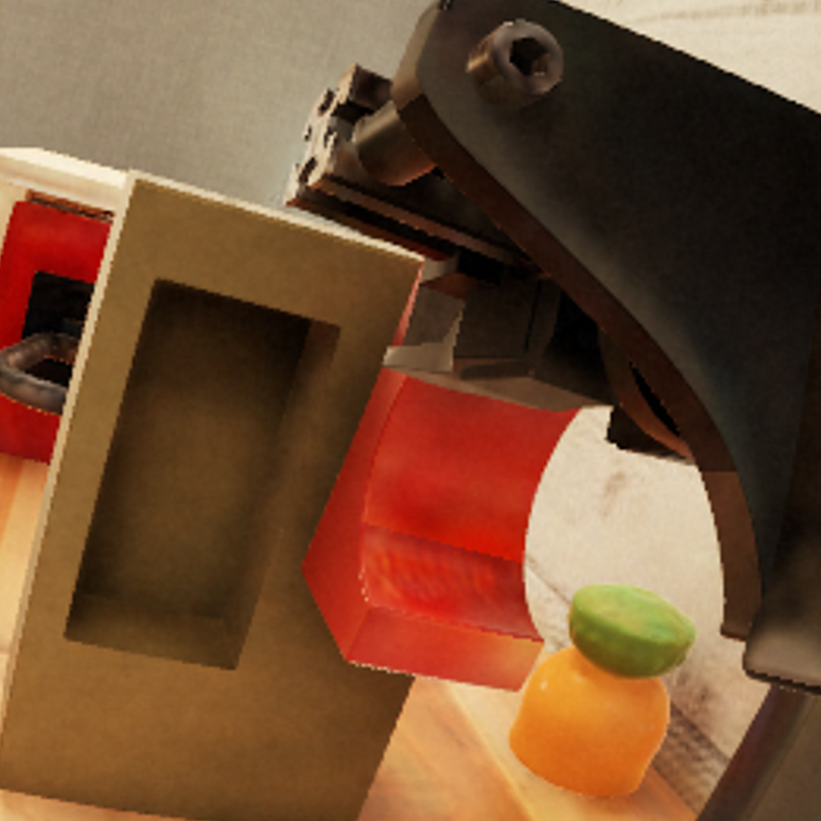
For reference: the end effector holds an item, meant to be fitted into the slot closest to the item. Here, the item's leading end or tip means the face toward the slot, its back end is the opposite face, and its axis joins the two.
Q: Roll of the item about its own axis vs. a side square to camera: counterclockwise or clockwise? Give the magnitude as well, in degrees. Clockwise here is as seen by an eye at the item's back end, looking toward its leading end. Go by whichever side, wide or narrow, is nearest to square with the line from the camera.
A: Counterclockwise, 21°
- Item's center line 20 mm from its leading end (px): (495, 468)
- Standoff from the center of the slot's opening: 1.1 mm
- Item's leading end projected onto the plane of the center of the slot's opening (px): (443, 424)
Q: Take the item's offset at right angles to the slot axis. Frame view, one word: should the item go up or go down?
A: down
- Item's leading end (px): (445, 426)
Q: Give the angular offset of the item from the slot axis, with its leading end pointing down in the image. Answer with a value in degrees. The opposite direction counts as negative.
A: 0
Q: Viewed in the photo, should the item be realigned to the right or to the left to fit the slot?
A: Left
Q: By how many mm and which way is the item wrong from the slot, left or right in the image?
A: 40.1 mm right
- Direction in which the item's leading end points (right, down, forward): [-0.22, -0.15, 0.96]
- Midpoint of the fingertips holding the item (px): (538, 345)
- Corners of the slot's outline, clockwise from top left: (155, 276), (342, 326), (235, 670), (62, 639)
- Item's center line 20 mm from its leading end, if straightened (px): (495, 467)
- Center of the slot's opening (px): (196, 491)
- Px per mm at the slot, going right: 6.4
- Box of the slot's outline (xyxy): [62, 276, 342, 670]
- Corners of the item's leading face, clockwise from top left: (438, 219), (587, 280), (449, 606), (297, 570)
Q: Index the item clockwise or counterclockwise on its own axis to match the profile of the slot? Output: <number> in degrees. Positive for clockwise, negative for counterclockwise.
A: -4
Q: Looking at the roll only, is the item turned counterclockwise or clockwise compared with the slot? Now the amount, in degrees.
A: Clockwise, 4°
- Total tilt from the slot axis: 0°
